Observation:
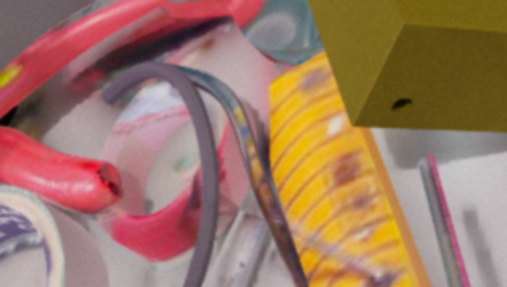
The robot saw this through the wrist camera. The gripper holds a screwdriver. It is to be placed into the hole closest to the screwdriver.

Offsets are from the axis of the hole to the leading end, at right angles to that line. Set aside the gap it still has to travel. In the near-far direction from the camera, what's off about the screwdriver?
It's too near the camera.

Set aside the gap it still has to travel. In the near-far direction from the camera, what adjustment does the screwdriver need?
Move it farther from the camera.

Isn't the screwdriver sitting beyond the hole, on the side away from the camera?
No

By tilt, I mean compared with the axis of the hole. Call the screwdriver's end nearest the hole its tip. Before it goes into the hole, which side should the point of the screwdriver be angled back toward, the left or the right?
It should be angled back toward the left.

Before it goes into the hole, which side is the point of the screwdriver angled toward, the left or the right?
It's angled toward the right.

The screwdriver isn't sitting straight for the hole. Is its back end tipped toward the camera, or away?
Toward

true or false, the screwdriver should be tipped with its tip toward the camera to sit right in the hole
true

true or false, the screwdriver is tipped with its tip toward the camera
false
